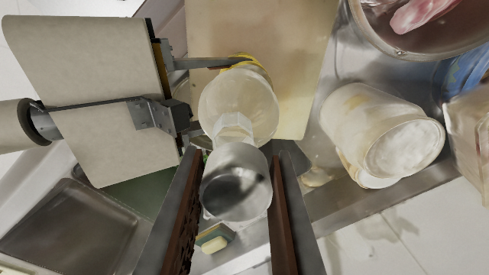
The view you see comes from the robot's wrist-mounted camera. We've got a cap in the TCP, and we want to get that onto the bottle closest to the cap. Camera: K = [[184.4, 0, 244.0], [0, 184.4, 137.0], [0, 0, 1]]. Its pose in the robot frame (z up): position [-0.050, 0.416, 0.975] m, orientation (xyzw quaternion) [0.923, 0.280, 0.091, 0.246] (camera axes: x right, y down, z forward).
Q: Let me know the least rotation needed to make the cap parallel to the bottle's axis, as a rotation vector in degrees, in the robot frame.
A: [0, 1, 0]
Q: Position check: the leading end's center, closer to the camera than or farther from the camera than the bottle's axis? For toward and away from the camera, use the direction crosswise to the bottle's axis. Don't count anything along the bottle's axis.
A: Farther
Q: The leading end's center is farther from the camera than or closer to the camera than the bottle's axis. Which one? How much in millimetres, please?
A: Farther, 3.4 mm
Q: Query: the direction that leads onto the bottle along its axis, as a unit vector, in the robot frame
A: [0.00, 0.00, -1.00]
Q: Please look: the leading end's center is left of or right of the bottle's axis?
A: Right
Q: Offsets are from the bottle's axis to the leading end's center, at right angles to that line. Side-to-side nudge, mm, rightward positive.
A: -2.5 mm
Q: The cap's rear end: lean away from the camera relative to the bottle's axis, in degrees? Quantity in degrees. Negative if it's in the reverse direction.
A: -1
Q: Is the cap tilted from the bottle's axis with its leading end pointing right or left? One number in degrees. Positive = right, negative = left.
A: 1
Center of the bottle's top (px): (232, 142)
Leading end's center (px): (237, 168)
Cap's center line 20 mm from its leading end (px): (235, 200)
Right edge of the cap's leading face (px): (267, 169)
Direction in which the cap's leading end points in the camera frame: [-0.01, -0.50, 0.87]
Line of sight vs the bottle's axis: 32°
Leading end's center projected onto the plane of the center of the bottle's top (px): (237, 147)
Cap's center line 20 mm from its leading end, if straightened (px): (236, 201)
